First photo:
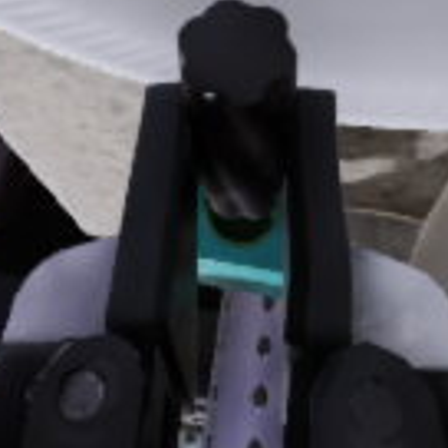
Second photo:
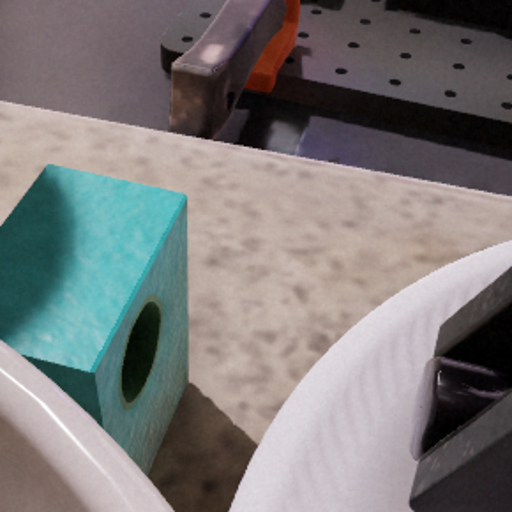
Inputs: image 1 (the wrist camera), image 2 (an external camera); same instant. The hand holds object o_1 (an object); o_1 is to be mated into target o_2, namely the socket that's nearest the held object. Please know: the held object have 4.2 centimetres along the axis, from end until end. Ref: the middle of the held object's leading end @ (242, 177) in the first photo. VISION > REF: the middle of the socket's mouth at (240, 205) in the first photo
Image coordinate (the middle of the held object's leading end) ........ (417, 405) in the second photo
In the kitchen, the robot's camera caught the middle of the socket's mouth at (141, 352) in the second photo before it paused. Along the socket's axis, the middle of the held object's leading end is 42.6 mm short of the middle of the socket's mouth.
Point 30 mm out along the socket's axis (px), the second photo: (325, 399)
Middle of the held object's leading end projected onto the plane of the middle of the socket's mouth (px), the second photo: (128, 333)
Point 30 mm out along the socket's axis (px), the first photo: (232, 155)
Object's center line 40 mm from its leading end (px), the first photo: (229, 51)
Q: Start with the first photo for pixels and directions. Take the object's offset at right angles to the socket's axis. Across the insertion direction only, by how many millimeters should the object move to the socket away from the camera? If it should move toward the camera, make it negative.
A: +9.6 mm
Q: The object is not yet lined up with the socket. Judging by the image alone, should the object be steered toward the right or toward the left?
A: Toward the left
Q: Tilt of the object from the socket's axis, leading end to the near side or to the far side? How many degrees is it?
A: Near side, 1.5 degrees
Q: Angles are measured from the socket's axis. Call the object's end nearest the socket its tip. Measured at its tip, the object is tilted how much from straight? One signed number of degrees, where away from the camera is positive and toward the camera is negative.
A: -1.5°
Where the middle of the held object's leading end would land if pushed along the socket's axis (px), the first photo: (251, 246)
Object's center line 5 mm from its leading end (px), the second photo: (452, 415)
